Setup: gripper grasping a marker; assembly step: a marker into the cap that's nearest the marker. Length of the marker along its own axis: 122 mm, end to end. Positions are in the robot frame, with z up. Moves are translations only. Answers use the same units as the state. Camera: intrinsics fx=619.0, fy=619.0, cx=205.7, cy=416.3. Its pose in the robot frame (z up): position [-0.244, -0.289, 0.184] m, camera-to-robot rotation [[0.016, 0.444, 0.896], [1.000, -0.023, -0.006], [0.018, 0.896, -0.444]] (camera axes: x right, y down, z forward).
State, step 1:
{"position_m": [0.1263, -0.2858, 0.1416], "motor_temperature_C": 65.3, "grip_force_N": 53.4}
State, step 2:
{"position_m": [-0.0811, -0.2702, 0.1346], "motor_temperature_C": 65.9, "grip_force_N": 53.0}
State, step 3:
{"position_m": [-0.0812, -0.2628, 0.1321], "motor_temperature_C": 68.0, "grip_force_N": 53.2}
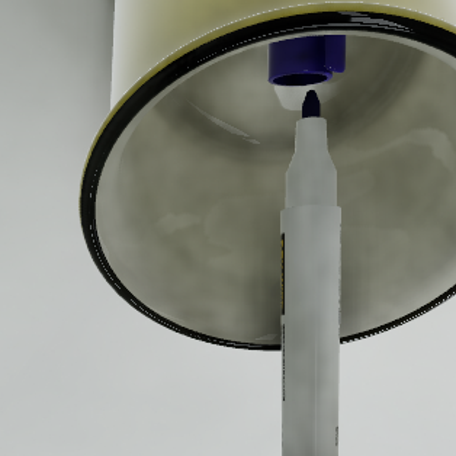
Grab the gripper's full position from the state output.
[-0.0812, -0.2628, 0.1321]
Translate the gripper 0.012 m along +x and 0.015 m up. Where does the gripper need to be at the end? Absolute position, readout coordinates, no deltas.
[-0.0692, -0.2628, 0.1471]
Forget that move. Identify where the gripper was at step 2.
[-0.0811, -0.2702, 0.1346]
